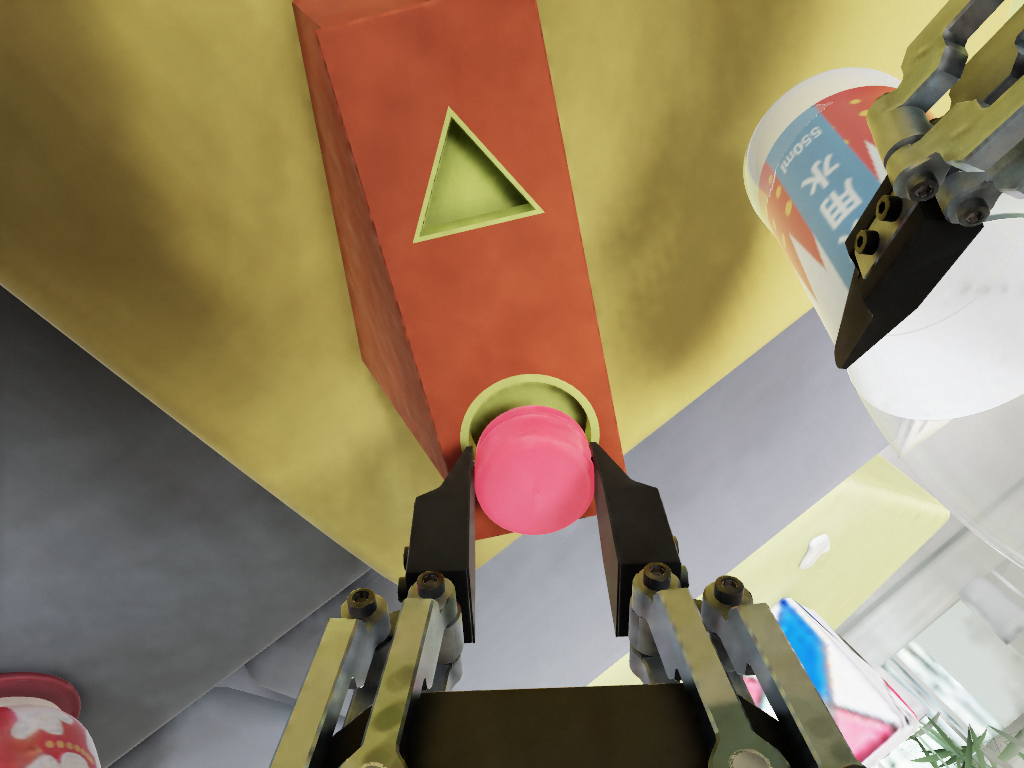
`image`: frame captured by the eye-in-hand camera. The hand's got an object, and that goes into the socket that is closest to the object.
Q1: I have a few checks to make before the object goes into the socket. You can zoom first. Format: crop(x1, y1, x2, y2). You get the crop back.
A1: crop(460, 340, 670, 550)
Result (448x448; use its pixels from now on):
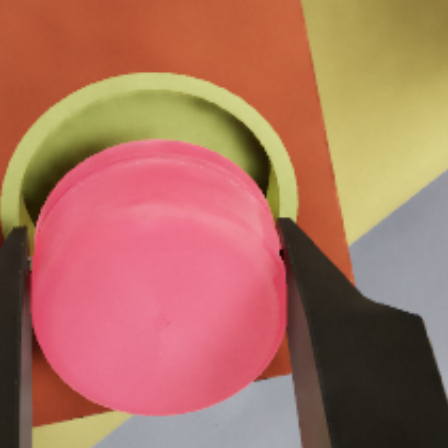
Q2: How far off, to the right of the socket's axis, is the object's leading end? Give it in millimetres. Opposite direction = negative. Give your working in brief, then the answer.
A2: Leading end at x=154, y=242, socket at x=149, y=209
Gap along the axis ≈ 5.3 mm
Pushed straight in, it lands at x=152, y=223
Its miss has a component of 1.5 px to the right
Scale that way ≈ 7.41 px/mm
Offset = 1.5 / 7.41 = 0.2 mm
Answer: 0.2
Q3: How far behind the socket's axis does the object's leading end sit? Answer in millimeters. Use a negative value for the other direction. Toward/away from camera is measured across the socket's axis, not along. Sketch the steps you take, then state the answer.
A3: Leading end at x=154, y=242, socket at x=149, y=209
Gap along the axis ≈ 5.3 mm
Pushed straight in, it lands at x=152, y=223
Its miss has a component of 14.4 px away from the viewer
Scale that way ≈ 6.56 px/mm
Offset = 14.4 / 6.56 = 2.2 mm
Answer: 2.2
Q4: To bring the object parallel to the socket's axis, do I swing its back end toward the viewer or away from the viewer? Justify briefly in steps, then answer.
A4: If it were straight, the object would be seen about 29° from end-on
It's seen about 33° from end-on
Its back end leans 33 - 29 = 4° away from the viewer, so its leading end points toward the viewer
Answer: toward
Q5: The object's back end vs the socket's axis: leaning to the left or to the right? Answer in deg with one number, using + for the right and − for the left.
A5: -1
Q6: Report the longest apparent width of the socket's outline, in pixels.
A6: 262 px
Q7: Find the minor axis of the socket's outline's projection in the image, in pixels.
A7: 231 px
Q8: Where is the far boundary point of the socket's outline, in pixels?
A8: x=162, y=321
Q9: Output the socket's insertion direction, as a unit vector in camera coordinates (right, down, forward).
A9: [-0.03, -0.40, 0.92]
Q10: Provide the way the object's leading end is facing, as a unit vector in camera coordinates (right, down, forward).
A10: [-0.03, -0.46, 0.89]
